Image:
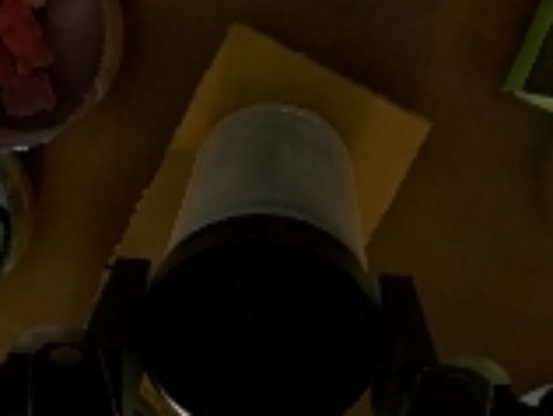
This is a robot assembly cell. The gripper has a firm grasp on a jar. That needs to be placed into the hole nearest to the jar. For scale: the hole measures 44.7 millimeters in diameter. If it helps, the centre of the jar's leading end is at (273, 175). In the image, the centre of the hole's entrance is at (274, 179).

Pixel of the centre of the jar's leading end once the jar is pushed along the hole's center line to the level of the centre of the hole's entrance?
(274, 171)
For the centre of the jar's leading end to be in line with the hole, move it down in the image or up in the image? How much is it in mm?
2 mm down
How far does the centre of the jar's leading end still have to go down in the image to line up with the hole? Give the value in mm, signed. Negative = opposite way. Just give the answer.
2
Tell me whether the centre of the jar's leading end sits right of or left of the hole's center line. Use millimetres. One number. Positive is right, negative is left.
0
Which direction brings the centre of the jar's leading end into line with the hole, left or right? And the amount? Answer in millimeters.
0 mm
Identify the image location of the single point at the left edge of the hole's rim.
(196, 178)
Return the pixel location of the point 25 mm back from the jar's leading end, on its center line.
(270, 211)
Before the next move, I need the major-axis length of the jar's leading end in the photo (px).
154
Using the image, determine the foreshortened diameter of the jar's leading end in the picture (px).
143
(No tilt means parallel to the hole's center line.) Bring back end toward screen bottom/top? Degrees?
Toward screen top, 11°
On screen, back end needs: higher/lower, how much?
Higher, 11°
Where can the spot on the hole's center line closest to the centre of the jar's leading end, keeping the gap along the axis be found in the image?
(273, 184)
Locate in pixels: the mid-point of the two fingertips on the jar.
(261, 307)
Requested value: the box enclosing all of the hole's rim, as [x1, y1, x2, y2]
[196, 101, 352, 254]
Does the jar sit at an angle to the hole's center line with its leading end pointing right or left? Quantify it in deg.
1 degree right
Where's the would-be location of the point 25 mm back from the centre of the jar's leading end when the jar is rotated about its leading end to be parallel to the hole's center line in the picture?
(271, 192)
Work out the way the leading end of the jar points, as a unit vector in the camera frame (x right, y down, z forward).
[0.06, -0.25, 0.97]
